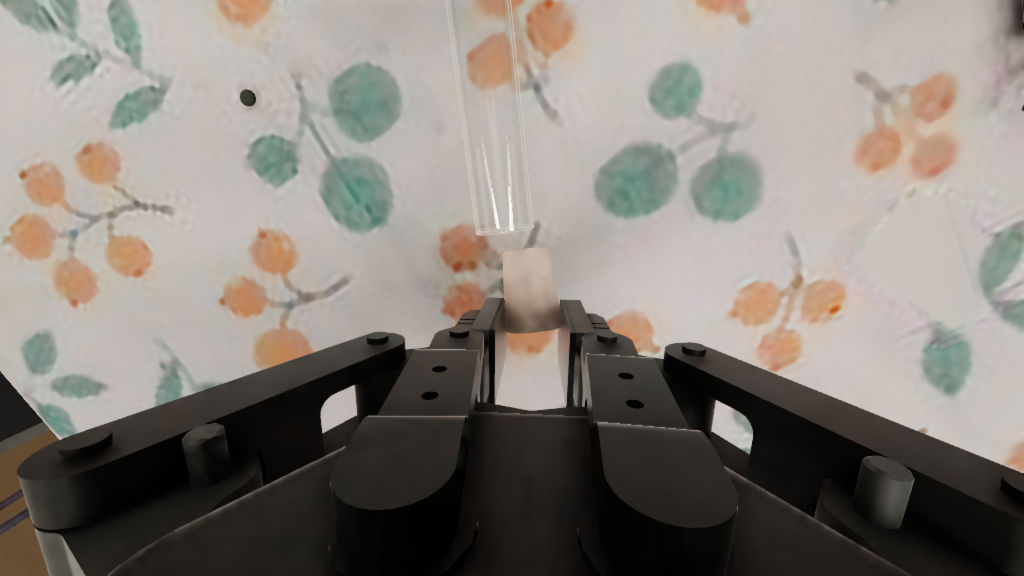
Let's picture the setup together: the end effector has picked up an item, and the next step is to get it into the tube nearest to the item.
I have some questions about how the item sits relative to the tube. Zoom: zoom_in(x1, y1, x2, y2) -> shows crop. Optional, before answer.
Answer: zoom_in(430, 200, 590, 360)
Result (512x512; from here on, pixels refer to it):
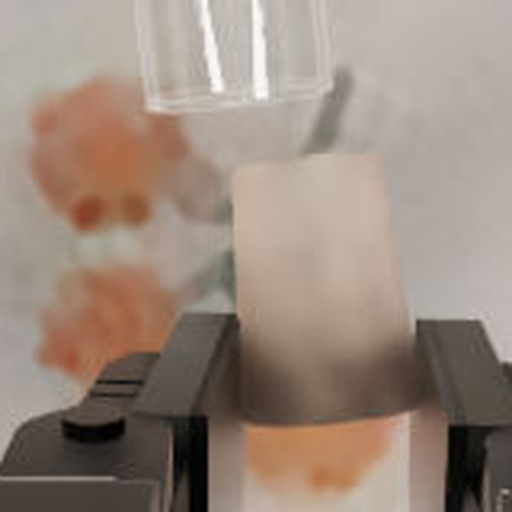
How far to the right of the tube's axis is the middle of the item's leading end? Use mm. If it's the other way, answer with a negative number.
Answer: 6.2
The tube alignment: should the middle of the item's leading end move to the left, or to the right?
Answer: Left
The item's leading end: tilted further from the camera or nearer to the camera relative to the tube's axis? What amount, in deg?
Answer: 12° further
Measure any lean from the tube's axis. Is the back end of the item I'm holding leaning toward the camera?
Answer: Yes.
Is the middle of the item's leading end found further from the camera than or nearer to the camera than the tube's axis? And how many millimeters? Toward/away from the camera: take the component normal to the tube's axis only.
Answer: Can't tell exactly from this view: probably between 15.0 mm nearer and 4.0 mm further. A closer look or another angle would help.
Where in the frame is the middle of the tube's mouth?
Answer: (240, 99)
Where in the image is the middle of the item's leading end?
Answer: (306, 161)
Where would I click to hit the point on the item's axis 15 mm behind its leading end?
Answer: (320, 302)
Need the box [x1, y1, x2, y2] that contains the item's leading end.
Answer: [231, 151, 382, 171]
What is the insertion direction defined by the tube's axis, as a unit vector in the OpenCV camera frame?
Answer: [-0.11, -0.97, -0.21]
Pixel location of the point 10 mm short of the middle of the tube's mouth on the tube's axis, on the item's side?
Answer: (251, 193)
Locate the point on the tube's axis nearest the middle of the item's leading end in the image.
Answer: (248, 168)
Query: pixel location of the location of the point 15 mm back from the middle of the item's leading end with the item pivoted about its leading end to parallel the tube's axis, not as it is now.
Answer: (321, 298)
